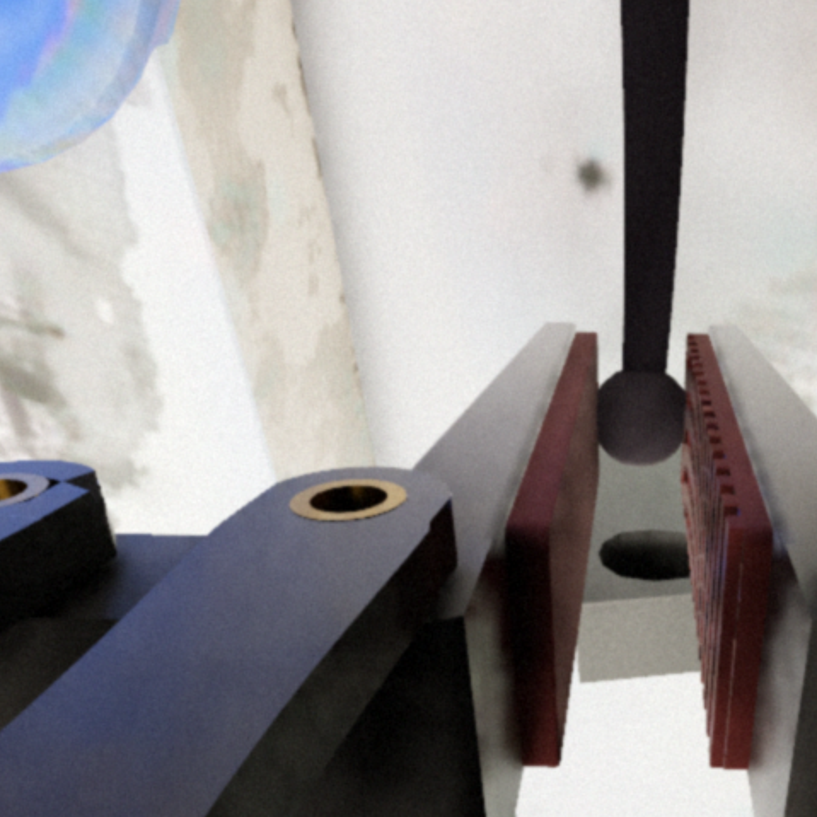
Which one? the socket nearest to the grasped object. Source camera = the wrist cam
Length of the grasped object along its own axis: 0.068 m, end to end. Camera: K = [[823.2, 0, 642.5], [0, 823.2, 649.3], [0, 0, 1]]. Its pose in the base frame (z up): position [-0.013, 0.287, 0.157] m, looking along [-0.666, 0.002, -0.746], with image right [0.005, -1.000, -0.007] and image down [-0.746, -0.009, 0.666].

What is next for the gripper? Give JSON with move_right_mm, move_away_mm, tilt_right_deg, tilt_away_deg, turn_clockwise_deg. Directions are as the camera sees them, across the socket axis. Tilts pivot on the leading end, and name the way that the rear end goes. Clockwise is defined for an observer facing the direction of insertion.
{"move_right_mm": 2.4, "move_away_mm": 6.2, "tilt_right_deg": 0, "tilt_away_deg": -5, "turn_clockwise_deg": 0}
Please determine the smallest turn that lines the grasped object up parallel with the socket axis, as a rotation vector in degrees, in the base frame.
[0, -5, 0]
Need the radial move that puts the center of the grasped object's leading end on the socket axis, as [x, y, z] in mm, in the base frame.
[0.0, -2.4, -6.2]
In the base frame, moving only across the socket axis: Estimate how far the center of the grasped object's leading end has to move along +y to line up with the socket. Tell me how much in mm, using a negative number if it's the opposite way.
-2
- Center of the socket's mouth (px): (654, 554)
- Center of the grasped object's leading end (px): (640, 464)
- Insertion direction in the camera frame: [-0.01, 0.75, 0.67]
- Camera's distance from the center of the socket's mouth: 14.3 cm
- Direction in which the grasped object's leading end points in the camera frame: [-0.01, 0.80, 0.60]
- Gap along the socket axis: 21 mm
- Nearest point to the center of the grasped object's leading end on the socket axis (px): (656, 444)
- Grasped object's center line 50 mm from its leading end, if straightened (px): (642, 53)
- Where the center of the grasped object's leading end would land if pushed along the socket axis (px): (640, 575)
